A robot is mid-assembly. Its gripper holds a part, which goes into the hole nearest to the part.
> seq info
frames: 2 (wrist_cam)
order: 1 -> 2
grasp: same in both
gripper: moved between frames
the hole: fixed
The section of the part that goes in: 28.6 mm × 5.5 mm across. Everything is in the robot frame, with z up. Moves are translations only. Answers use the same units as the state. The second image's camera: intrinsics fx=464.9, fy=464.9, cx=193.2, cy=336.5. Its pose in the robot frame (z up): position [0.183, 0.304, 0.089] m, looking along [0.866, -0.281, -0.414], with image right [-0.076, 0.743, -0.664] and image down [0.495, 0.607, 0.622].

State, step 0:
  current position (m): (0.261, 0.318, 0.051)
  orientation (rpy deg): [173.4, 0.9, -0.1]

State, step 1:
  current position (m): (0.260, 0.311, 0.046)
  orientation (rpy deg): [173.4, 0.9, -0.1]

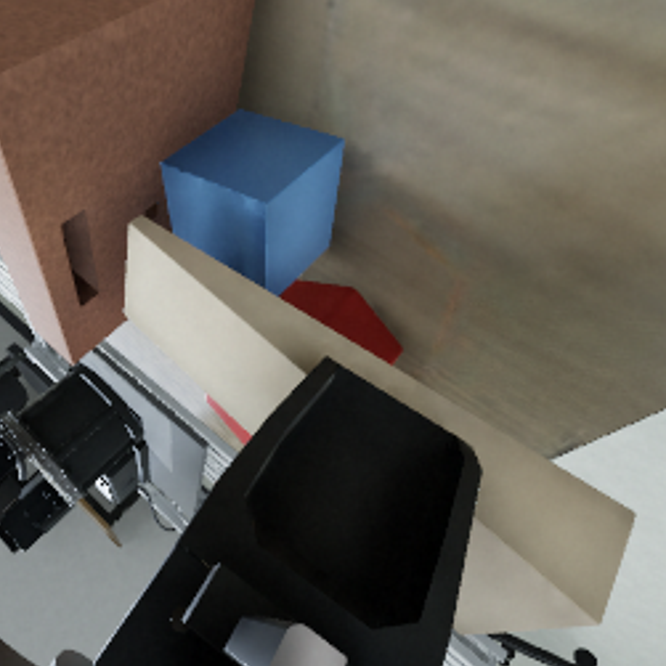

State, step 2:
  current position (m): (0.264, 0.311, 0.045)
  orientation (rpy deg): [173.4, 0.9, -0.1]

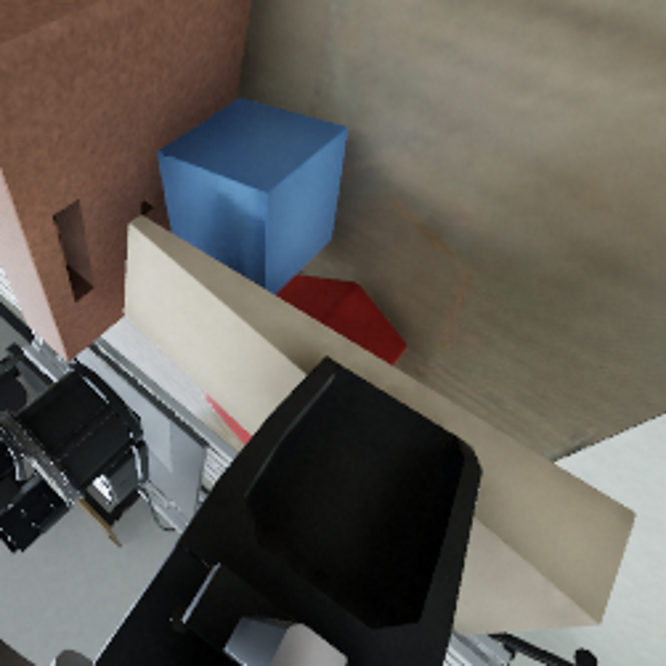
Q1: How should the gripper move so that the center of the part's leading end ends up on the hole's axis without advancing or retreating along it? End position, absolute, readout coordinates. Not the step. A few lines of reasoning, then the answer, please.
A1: Now at (0.264, 0.311, 0.045)
Move by (0.001, 0.000, 0.005)
x: 0.264 + 0.001 = 0.265
y: 0.311 + 0.000 = 0.311
z: 0.045 + 0.005 = 0.050
Answer: (0.265, 0.311, 0.050)

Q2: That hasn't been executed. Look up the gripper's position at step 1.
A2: (0.260, 0.311, 0.046)

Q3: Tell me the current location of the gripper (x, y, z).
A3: (0.264, 0.311, 0.045)
